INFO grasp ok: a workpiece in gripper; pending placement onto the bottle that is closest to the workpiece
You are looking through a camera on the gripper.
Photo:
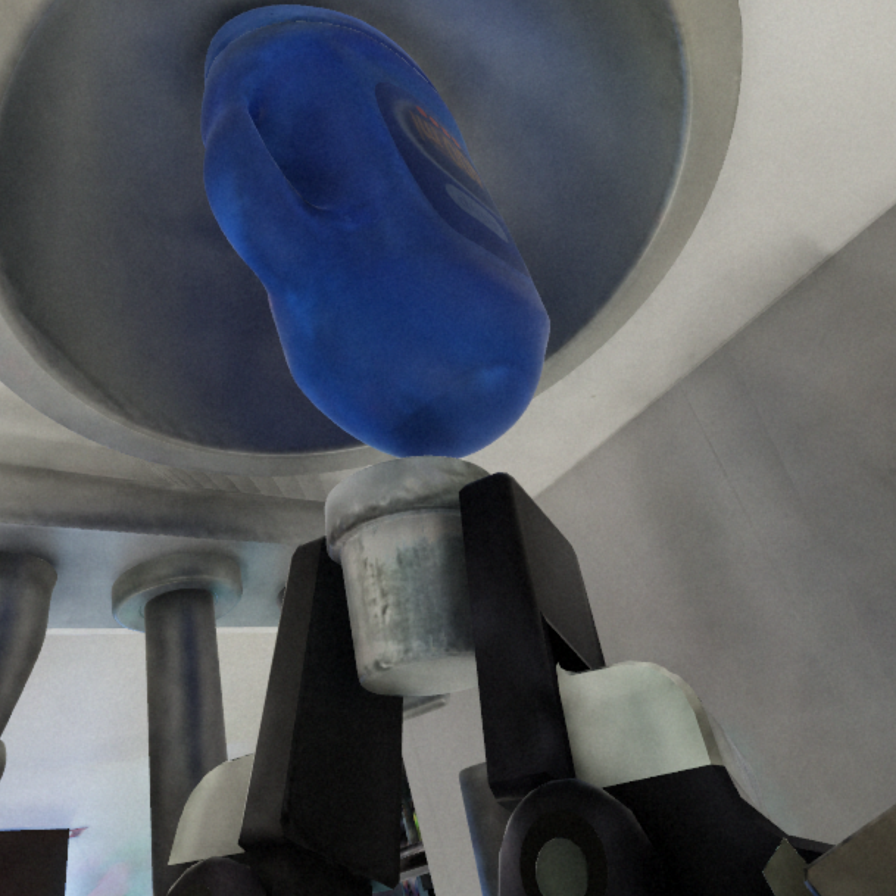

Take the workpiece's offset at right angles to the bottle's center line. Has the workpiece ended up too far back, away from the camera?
No

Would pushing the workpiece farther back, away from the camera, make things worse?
No

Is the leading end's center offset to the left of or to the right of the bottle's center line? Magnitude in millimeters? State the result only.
8.9 mm left

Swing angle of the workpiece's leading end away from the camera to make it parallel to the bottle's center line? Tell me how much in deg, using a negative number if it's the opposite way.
0

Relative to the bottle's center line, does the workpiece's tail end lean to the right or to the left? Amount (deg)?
9° left

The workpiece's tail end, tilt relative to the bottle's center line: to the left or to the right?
left

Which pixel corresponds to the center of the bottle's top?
(448, 432)

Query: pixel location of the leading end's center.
(411, 499)

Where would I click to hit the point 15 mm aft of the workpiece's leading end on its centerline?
(425, 602)

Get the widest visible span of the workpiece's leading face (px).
173

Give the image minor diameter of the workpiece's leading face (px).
81

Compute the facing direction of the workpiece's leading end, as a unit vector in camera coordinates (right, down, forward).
[-0.09, -0.76, 0.64]

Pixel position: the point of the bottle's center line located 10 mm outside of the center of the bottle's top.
(469, 485)

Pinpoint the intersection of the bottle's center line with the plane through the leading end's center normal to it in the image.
(470, 487)

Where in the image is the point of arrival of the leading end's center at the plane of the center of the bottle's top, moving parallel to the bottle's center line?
(392, 443)

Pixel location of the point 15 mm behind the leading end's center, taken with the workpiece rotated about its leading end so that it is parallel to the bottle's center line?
(442, 597)
